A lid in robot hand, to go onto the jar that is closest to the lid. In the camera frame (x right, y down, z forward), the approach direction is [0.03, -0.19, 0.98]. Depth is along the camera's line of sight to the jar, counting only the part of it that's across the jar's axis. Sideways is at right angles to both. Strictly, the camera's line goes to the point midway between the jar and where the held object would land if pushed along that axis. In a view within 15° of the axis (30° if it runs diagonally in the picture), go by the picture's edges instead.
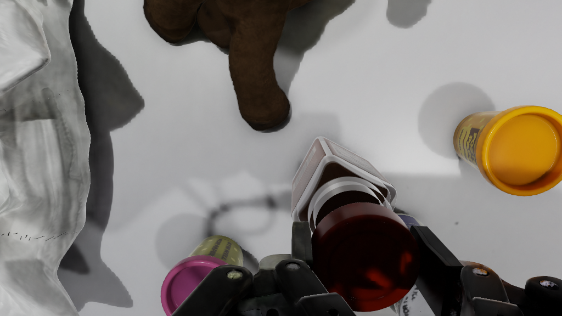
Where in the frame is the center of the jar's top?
(352, 226)

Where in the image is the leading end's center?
(359, 249)

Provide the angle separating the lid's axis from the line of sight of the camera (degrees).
30.7°

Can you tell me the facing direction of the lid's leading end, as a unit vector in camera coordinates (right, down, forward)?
[0.01, -0.26, 0.96]

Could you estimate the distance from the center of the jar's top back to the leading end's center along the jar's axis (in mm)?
4.7 mm

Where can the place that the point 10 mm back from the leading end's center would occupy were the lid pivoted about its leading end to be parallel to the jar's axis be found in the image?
(364, 259)

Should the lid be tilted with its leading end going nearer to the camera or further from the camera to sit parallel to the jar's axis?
further

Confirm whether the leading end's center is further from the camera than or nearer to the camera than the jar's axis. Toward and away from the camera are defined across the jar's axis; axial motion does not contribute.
further

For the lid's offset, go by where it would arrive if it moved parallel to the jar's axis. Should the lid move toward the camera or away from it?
toward
